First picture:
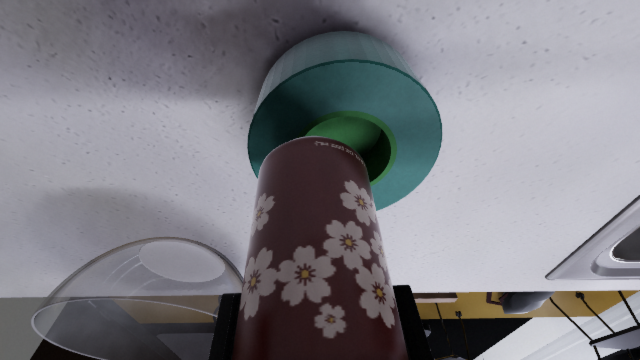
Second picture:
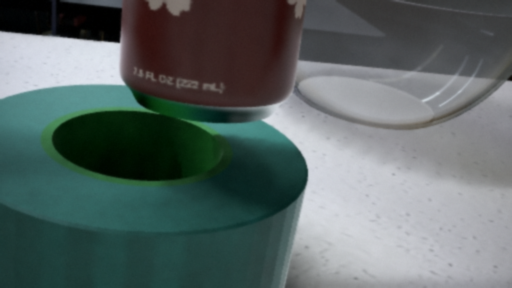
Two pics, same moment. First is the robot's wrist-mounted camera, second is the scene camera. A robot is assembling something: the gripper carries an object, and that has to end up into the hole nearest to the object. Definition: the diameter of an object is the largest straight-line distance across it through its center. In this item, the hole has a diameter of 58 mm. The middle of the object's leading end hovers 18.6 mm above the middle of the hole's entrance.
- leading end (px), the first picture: x=313, y=167
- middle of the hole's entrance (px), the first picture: x=344, y=157
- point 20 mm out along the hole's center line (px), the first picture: x=347, y=179
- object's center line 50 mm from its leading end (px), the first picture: x=316, y=250
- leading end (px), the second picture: x=205, y=103
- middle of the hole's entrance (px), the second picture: x=139, y=141
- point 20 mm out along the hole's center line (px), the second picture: x=145, y=87
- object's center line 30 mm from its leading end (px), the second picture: x=213, y=12
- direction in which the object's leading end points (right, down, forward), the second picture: [-0.12, 0.94, 0.31]
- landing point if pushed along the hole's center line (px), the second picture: x=198, y=154
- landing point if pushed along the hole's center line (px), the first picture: x=312, y=147

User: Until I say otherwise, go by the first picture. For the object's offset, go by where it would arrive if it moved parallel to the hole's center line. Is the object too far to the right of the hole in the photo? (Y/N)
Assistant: N

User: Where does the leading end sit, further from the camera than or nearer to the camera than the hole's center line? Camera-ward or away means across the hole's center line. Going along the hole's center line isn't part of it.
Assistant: nearer

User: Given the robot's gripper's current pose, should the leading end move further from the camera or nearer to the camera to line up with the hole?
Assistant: further

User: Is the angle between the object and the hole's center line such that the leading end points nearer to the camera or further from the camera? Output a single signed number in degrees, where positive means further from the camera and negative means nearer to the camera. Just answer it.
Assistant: -6

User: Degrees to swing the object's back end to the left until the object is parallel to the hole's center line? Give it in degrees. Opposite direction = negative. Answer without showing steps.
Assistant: 1

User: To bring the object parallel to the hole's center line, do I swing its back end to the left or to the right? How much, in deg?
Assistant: left, 1 degree
